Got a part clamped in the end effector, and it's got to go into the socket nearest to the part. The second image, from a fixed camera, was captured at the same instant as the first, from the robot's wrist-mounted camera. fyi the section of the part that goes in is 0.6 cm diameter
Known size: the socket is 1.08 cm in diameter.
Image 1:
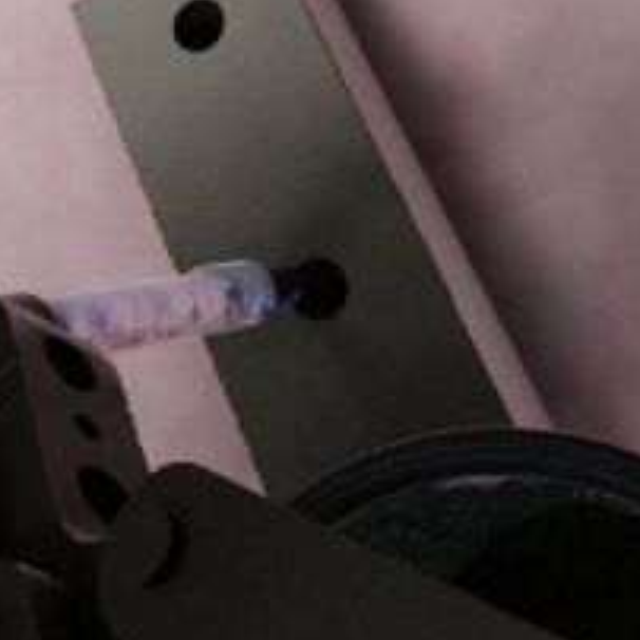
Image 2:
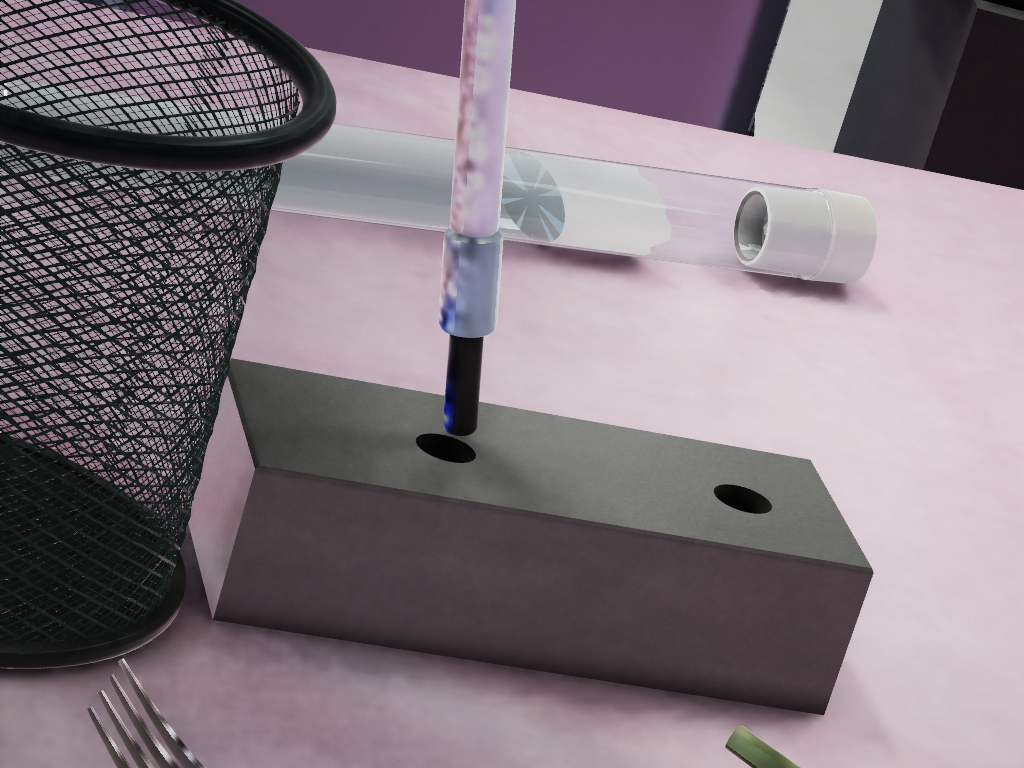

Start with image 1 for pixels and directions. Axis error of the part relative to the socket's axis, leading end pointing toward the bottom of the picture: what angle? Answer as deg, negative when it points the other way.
-10
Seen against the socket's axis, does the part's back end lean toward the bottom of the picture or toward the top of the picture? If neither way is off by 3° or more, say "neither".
Down
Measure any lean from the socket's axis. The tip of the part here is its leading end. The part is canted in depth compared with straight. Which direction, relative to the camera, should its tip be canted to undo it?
Toward the camera
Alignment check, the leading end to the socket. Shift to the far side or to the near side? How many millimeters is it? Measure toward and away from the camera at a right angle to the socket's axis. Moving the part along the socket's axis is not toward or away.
Near side, 4.6 mm
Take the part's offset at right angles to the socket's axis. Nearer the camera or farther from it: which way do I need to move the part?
Nearer the camera.
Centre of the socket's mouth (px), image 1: [317, 289]
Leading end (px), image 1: [289, 283]
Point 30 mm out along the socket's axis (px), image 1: [247, 263]
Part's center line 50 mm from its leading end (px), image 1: [167, 308]
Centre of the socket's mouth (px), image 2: [445, 448]
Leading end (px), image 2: [459, 431]
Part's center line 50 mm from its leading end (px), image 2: [479, 160]
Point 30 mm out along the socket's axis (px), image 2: [492, 293]
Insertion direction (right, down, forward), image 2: [-0.27, 0.89, 0.37]
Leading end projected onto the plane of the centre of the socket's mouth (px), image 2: [456, 441]
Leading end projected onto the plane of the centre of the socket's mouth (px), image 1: [293, 285]
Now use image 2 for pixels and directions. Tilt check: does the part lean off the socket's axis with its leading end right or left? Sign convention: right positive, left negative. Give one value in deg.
12
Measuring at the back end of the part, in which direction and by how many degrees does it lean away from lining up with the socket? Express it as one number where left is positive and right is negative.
+12°
